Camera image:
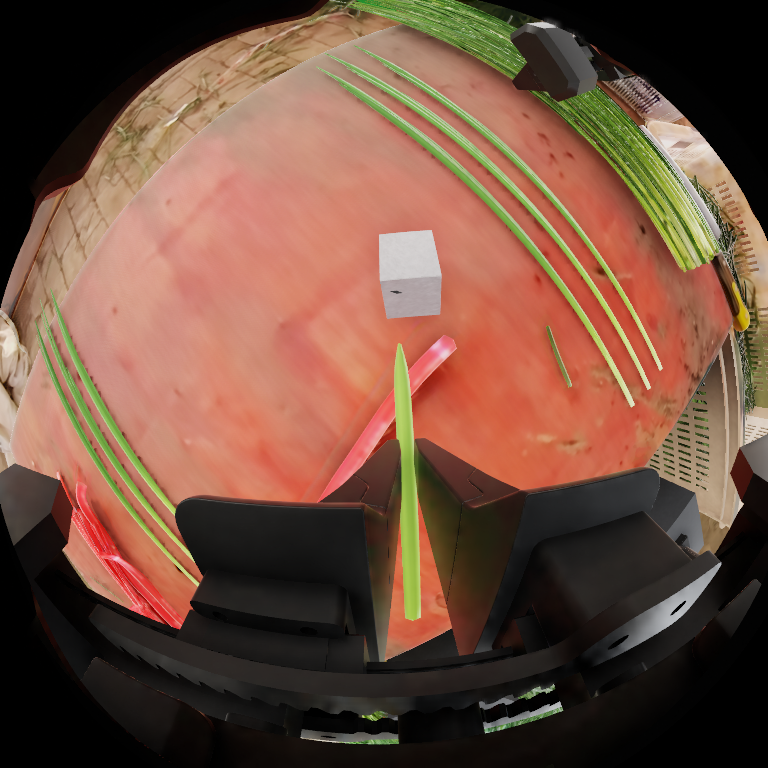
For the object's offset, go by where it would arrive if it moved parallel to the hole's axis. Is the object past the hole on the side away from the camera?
Yes
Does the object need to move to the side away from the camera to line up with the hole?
No
